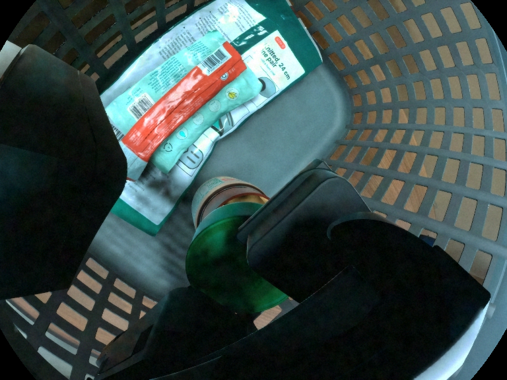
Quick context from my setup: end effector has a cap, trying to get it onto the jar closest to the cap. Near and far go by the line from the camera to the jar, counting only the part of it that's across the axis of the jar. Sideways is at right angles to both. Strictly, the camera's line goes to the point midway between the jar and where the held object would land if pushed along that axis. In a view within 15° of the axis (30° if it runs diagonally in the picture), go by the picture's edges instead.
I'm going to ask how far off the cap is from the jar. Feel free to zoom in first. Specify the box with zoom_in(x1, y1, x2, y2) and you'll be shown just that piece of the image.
zoom_in(160, 170, 360, 370)
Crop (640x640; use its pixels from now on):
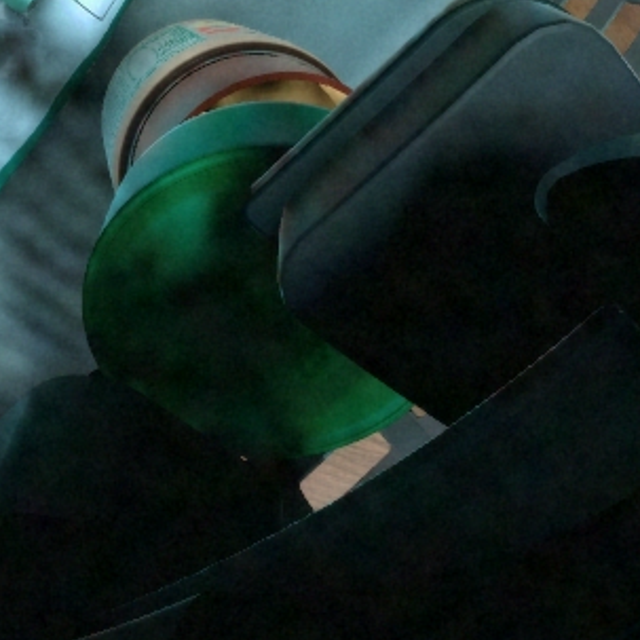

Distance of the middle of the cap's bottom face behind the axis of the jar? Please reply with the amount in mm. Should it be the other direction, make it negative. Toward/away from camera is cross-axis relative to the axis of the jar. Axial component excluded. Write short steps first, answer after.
Leading end at [270, 260], jar at [281, 205]
Gap along the axis ≈ 12.0 mm
Pushed straight on, it lands at [252, 236]
Its miss has a component of 5.8 px away from the viewer
Scale that way ≈ 3.98 px/mm
Offset = 5.8 / 3.98 = 1.5 mm
Final answer: 1.5

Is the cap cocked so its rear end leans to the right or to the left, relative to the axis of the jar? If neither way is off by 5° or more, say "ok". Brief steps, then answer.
Leading end at [270, 260]
20 mm back along its center line: [275, 316]
If it were straight, that would be at [309, 310]
The difference has a component of 29.3 px to the left
At about 5.71 px/mm, that's 29.3 / 5.71 = 5.1 mm
Its rear end leans asin(5.1 / 20) = 15° that way, so its leading end points to the right
Final answer: Left

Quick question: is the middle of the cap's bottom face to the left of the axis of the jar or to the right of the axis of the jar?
Left

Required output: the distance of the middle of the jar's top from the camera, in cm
13.9 cm

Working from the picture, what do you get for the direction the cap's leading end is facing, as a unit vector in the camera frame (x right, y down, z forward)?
[-0.08, -0.20, 0.98]

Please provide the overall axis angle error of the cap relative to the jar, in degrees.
17
